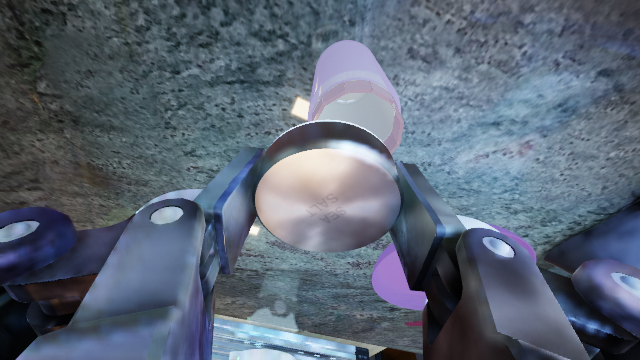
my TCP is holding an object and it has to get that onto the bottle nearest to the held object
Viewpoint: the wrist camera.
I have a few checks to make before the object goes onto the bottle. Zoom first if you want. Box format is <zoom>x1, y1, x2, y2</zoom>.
<zoom>240, 20, 530, 310</zoom>
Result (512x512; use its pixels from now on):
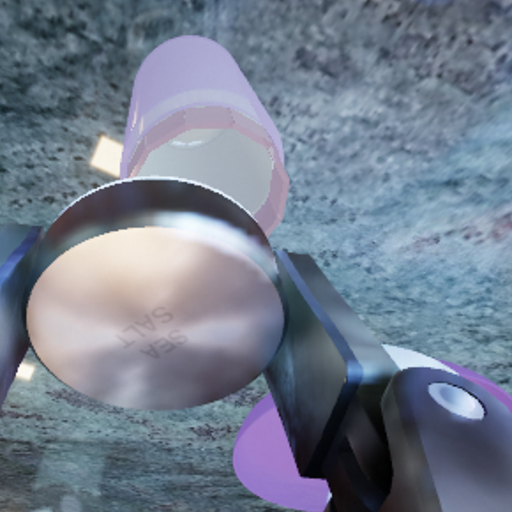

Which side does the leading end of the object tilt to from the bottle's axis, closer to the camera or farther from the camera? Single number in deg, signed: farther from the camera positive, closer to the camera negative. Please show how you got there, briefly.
If it were straight, the object would be seen about 39° from end-on
It's seen about 39° from end-on
Its back end leans 39 - 39 = 0°
Answer: 0

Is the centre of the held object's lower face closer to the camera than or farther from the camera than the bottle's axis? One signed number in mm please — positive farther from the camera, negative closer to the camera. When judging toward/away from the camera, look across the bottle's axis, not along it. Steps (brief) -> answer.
Leading end at (154, 283), bottle at (205, 202)
Gap along the axis ≈ 26.9 mm
Pushed straight on, it lands at (155, 213)
Its miss has a component of 5.9 px farther from the camera
Scale that way ≈ 3.7 px/mm
Offset = 5.9 / 3.7 = 1.6 mm
Answer: +1.6

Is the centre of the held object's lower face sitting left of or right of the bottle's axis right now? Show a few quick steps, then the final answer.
Leading end at (154, 283), bottle at (205, 202)
Gap along the axis ≈ 26.9 mm
Pushed straight on, it lands at (155, 213)
Its miss has a component of 50.9 px left
Scale that way ≈ 4.21 px/mm
Offset = 50.9 / 4.21 = 12.1 mm
Answer: left

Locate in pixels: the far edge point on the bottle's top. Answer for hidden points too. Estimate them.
(207, 267)

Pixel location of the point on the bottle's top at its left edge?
(125, 210)

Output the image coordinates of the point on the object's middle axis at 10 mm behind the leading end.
(153, 319)

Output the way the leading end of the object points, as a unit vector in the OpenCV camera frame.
[0.03, -0.63, 0.78]

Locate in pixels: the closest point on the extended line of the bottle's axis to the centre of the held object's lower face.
(217, 271)

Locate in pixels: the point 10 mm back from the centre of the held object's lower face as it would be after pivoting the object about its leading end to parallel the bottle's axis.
(153, 319)
